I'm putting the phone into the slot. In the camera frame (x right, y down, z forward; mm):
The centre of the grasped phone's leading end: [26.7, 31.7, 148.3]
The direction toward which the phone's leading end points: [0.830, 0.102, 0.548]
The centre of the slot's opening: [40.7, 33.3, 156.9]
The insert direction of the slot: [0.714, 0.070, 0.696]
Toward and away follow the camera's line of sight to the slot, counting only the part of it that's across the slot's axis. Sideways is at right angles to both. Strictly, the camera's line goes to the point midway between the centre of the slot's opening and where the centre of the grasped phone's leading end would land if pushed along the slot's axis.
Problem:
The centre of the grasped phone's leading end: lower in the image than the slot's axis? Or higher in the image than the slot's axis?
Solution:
Higher
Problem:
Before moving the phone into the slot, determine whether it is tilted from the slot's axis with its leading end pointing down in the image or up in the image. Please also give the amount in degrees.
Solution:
5 degrees down
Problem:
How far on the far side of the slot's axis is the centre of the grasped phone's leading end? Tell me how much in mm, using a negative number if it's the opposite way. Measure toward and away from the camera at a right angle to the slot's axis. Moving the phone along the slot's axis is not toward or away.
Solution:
3.3
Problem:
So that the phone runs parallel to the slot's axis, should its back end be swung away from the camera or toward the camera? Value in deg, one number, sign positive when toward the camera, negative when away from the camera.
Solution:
10
